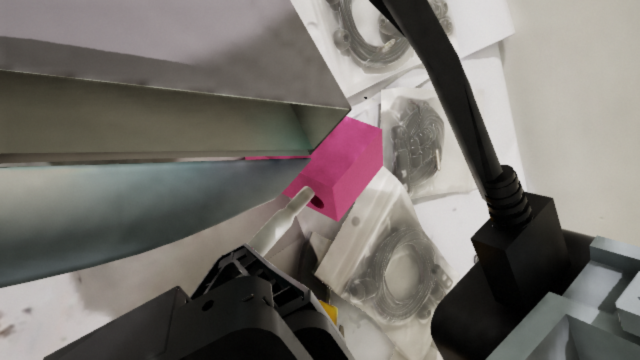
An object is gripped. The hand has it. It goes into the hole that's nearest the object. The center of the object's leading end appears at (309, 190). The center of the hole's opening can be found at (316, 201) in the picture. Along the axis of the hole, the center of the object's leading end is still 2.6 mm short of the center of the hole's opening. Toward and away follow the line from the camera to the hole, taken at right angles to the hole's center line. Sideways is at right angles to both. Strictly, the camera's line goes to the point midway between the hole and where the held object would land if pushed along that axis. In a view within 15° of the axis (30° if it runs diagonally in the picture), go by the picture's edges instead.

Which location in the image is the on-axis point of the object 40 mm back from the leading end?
(250, 254)
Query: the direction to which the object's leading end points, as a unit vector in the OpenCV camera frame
[0.58, -0.64, 0.50]
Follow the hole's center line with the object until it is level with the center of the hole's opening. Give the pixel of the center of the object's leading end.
(313, 186)
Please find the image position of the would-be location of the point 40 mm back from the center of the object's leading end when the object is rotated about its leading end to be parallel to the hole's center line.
(251, 256)
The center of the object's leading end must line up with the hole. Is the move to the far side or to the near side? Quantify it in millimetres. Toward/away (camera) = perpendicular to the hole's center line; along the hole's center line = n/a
far side, 9.1 mm
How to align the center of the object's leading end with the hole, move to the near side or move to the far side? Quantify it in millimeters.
far side, 9.1 mm
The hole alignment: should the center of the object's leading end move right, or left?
right
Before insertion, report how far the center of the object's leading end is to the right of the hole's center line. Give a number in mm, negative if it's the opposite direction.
-5.4
